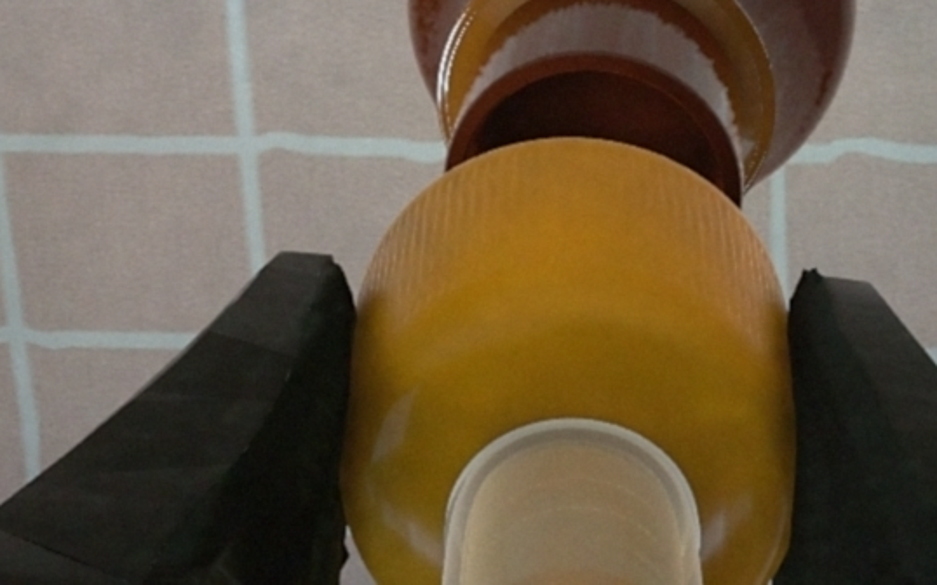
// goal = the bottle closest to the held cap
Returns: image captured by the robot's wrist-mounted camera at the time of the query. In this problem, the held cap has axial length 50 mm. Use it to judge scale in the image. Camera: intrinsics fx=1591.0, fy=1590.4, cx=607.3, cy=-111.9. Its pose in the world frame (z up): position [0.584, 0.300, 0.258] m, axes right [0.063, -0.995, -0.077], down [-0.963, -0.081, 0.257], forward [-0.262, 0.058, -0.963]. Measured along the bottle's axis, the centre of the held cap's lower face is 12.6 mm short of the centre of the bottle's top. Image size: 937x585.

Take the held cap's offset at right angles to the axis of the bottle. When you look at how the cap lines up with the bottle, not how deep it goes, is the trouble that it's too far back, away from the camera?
Yes

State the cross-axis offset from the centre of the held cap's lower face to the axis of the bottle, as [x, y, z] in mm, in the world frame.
[5.3, -0.1, 0.0]

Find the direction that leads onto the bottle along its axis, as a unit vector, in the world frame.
[0.00, 0.00, -1.00]

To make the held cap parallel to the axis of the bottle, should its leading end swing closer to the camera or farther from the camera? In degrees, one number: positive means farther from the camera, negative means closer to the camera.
0

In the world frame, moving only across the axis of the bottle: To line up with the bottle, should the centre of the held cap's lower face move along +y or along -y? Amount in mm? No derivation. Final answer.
-y, 0.1 mm

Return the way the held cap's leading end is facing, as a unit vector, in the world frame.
[0.01, 0.08, -1.00]

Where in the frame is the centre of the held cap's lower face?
(571, 331)

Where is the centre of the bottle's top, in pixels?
(591, 193)

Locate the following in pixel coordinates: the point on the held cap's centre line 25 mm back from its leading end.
(564, 557)

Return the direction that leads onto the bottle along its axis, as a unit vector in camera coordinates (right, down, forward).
[0.08, -0.26, 0.96]

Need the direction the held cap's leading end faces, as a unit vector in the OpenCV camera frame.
[0.00, -0.27, 0.96]

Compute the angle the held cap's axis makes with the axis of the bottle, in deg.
5°

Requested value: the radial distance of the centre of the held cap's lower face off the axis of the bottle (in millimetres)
5.3 mm
